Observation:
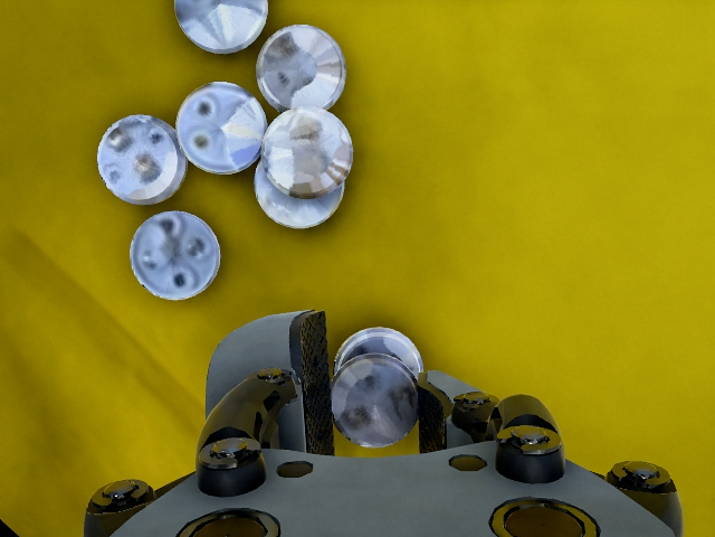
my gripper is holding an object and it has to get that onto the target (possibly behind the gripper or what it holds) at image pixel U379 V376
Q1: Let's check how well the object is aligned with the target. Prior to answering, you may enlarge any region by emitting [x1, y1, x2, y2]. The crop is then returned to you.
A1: [280, 280, 460, 460]
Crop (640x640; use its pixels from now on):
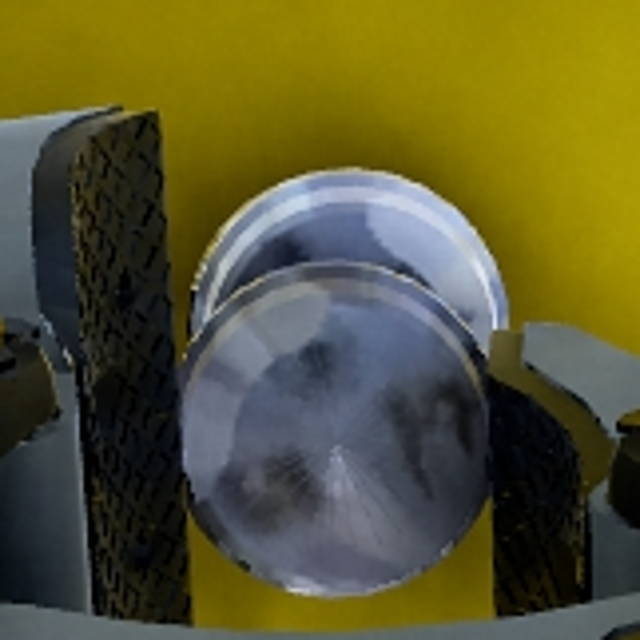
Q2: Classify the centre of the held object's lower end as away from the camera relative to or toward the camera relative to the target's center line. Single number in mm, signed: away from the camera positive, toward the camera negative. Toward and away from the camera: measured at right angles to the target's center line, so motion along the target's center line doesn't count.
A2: 5.3
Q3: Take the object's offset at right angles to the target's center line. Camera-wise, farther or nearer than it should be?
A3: Farther
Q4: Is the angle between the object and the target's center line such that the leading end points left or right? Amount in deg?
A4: 0°
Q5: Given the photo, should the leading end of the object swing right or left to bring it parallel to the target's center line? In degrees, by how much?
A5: 0°
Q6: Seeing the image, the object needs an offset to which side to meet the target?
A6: The right
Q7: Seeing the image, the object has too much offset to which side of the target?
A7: The left
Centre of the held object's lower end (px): [334, 422]
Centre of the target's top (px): [351, 342]
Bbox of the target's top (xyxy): [206, 201, 495, 484]
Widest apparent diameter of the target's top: 290 px
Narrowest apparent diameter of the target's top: 282 px
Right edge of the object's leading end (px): [499, 410]
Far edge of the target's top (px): [362, 484]
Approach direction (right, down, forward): [0.01, -0.10, 1.00]
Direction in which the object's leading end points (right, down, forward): [0.01, -0.04, 1.00]
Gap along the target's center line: 3.7 mm
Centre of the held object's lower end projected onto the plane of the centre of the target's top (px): [333, 408]
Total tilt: 3°
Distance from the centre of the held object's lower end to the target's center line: 5.6 mm
